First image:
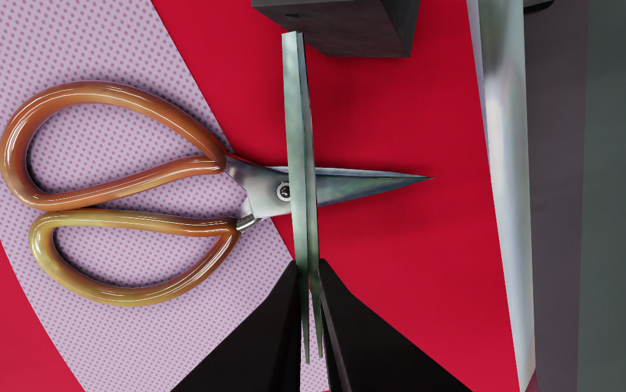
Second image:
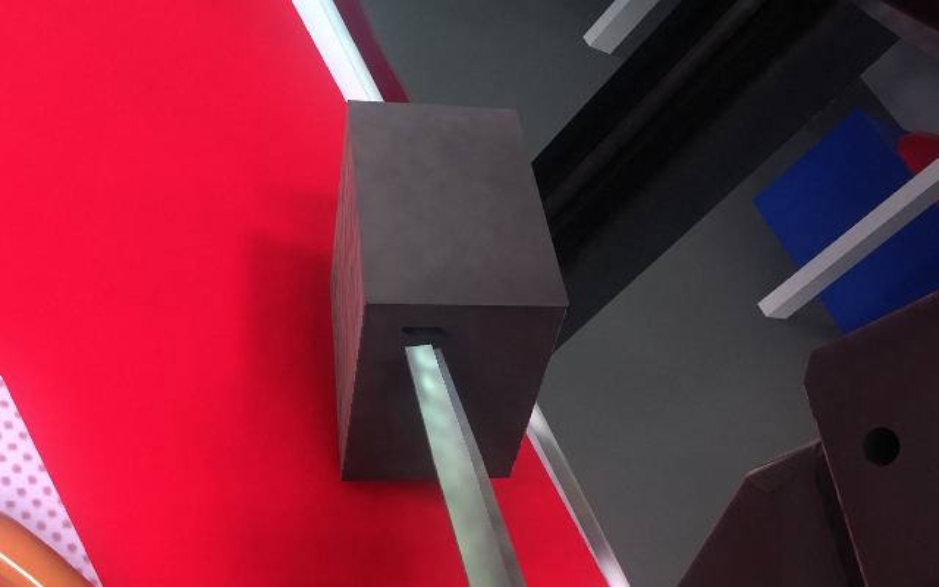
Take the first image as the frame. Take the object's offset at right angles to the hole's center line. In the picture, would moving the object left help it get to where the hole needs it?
No
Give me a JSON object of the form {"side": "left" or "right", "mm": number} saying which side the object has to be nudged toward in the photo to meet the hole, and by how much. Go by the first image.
{"side": "right", "mm": 2.2}
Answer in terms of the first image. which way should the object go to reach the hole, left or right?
right
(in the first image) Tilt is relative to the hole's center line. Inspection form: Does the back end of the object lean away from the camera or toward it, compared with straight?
The back end leans 1.9° toward the camera.
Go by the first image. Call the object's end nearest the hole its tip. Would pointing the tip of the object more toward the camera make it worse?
No
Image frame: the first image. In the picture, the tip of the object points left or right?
left
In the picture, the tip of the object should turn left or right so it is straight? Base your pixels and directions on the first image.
right
